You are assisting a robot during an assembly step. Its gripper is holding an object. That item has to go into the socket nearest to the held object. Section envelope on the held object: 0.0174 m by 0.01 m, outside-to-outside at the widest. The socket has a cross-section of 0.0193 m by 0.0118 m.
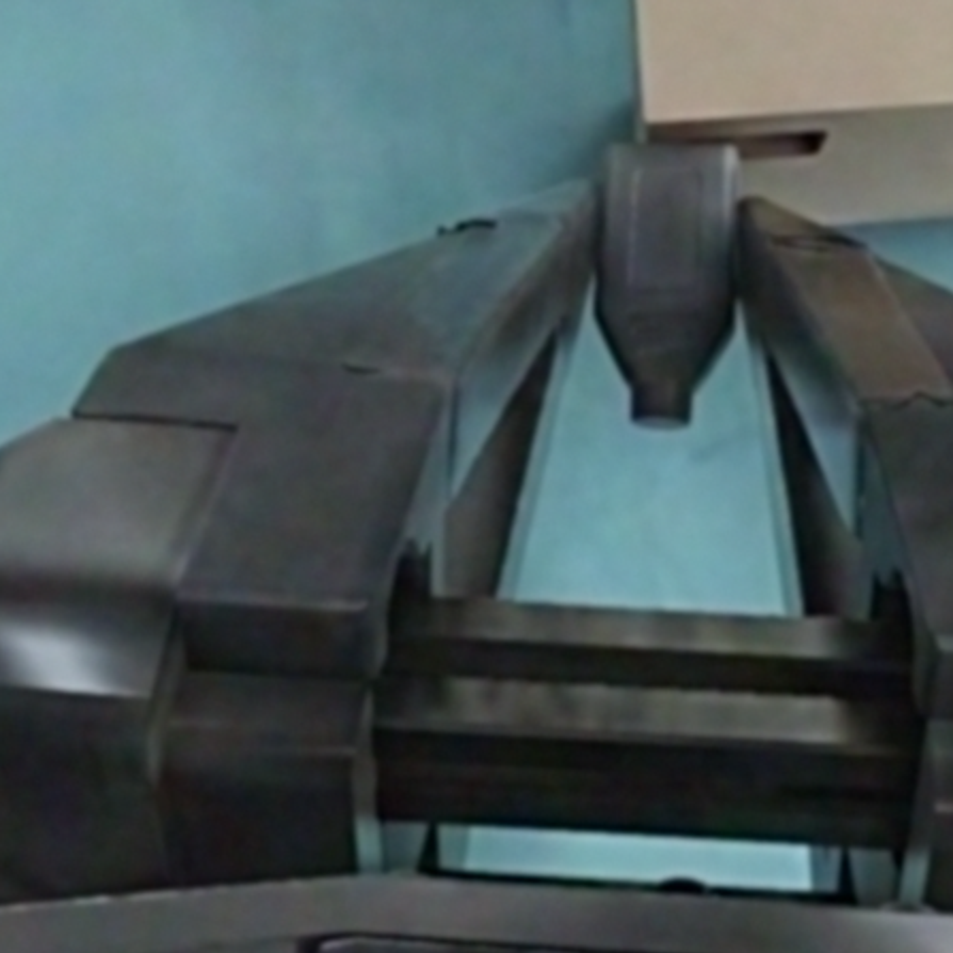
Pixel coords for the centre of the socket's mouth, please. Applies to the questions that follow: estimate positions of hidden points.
[753, 147]
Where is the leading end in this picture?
[672, 154]
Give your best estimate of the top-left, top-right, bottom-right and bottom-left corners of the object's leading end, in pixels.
[602, 138], [737, 139], [740, 170], [612, 169]
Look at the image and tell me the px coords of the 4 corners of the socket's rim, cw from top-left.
[683, 139], [830, 129], [818, 155], [681, 164]
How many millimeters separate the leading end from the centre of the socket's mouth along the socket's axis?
1.3 mm
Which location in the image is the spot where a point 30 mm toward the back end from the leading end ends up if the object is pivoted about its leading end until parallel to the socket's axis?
[691, 386]
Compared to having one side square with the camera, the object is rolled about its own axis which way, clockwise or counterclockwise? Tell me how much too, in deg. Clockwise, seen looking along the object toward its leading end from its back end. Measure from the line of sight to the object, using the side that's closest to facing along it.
counterclockwise, 6 degrees
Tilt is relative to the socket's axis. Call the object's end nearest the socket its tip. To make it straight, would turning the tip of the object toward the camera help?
Yes
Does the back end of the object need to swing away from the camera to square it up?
Yes
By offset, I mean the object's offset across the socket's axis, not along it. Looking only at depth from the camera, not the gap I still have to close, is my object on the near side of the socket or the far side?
It's on the near side.
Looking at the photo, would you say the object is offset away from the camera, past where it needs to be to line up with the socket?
No
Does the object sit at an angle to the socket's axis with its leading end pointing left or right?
right
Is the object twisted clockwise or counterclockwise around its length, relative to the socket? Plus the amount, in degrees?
counterclockwise, 6 degrees
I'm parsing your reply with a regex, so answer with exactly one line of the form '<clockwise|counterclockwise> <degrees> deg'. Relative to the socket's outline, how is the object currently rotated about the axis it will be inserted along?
counterclockwise 6 deg
